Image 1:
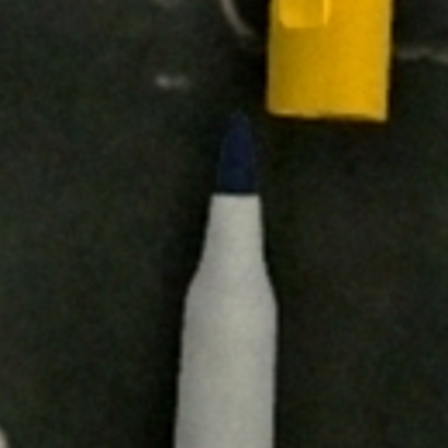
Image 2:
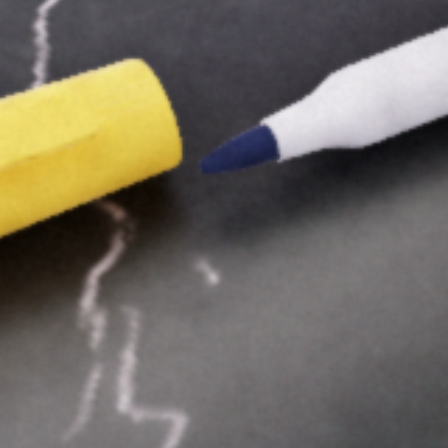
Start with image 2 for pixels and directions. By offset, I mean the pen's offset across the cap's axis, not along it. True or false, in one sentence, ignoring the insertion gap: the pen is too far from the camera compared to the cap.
False, it is not too far from the camera.
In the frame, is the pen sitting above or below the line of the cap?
Below
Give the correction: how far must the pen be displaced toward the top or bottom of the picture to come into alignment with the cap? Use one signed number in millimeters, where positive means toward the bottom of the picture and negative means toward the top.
-6.3 mm
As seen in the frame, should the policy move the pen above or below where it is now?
Above
